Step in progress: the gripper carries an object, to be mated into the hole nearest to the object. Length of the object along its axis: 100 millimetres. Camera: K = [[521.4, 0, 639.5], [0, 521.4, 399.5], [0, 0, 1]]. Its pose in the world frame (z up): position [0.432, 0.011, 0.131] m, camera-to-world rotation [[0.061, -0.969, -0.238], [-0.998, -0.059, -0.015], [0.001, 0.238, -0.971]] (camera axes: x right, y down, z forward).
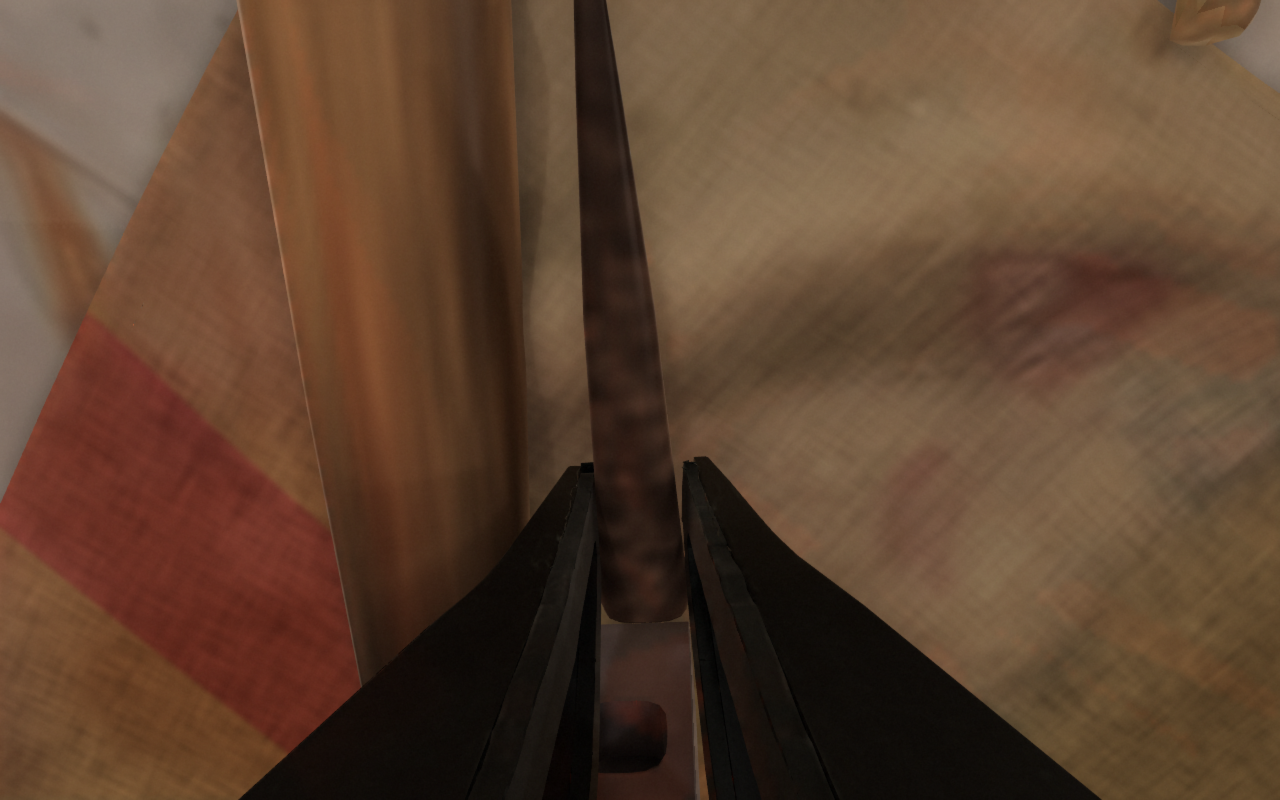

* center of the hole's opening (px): (622,734)
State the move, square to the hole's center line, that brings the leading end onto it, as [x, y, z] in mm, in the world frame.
[-1.2, 7.9, -1.3]
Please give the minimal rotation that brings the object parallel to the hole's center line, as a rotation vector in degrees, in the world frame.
[-1, 8, 0]
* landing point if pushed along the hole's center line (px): (659,736)
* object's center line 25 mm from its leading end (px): (635,482)
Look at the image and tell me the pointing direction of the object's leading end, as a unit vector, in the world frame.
[-0.98, -0.14, -0.14]
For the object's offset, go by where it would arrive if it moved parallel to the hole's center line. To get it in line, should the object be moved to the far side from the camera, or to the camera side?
To the far side from the camera, 2.0 mm.
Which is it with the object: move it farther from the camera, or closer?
Move it farther from the camera, 2.0 mm.
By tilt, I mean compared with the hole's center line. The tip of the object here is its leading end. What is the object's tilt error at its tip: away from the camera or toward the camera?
The tip is off by 8° away from the camera.
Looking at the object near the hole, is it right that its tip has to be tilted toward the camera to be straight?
Yes
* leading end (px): (646,594)
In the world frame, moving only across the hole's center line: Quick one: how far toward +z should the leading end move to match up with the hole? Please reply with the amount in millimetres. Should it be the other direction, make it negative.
-1.3
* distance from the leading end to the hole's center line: 8.1 mm
